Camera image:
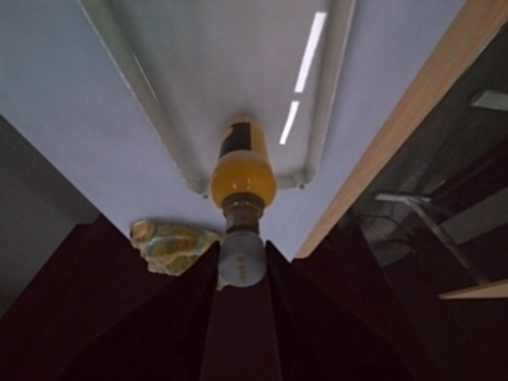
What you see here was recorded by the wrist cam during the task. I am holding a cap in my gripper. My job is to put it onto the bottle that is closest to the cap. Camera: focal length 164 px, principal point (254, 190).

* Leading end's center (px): (242, 248)
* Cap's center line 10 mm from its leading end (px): (242, 259)
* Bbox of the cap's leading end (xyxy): [220, 230, 264, 263]
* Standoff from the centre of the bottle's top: 0.0088 m
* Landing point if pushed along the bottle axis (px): (243, 236)
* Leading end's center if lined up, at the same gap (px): (242, 244)
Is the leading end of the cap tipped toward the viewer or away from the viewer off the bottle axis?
Away
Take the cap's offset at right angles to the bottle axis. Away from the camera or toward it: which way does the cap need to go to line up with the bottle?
toward
